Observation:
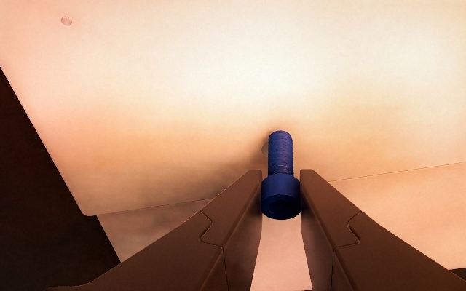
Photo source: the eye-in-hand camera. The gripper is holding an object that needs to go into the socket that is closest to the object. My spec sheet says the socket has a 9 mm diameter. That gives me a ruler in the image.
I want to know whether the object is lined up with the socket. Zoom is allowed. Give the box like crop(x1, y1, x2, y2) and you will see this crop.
crop(200, 90, 330, 220)
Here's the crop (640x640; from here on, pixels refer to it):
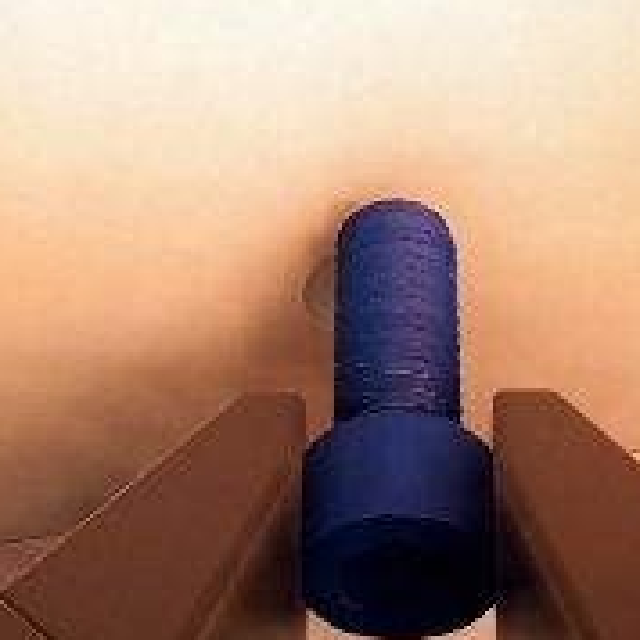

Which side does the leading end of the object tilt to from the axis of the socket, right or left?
right

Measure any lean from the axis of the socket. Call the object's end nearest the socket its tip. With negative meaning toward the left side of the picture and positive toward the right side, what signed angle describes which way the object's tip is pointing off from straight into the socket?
+10°

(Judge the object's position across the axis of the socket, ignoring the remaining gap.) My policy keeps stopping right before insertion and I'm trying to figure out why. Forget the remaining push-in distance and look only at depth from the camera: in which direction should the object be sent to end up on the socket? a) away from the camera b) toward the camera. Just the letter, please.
a

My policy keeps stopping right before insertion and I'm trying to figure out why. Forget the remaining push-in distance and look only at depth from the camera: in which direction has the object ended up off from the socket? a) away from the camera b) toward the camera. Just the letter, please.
b

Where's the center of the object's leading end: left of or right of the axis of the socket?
right

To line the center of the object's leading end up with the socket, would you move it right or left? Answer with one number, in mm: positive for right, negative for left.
-2.7
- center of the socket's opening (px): (367,290)
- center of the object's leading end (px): (395,242)
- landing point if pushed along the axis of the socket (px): (389,215)
